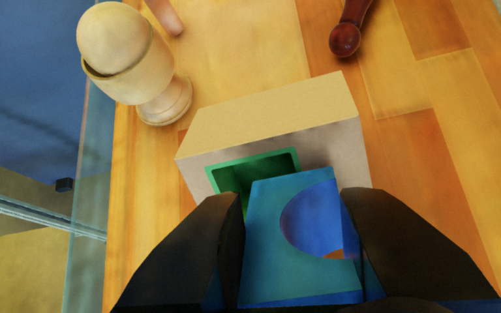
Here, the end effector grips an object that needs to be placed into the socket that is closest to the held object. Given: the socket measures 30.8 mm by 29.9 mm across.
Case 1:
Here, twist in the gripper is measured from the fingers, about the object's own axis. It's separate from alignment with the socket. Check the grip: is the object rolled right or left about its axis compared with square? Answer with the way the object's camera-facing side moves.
left
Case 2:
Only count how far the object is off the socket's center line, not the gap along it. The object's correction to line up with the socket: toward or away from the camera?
Toward
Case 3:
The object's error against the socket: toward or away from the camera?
Away
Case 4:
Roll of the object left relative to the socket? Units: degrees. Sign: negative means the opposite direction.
-2
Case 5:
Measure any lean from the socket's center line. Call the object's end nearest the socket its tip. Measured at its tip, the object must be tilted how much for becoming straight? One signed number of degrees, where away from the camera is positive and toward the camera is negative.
-8°
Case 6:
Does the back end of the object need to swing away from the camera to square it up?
Yes
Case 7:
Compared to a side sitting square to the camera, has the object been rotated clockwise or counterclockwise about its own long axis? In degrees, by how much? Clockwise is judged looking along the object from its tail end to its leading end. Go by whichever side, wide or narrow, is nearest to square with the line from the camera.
9° counterclockwise
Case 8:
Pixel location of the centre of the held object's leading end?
[299, 206]
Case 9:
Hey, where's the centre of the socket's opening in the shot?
[261, 192]
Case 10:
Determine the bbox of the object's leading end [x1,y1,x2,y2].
[251, 164, 346, 243]
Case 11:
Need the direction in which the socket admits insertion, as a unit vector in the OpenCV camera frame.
[0.08, -0.53, 0.85]
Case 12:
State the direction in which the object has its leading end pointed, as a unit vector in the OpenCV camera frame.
[0.09, -0.40, 0.91]
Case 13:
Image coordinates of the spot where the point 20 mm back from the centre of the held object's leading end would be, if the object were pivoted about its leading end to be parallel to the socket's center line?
[301, 245]
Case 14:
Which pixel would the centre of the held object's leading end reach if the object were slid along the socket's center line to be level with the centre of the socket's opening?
[299, 199]
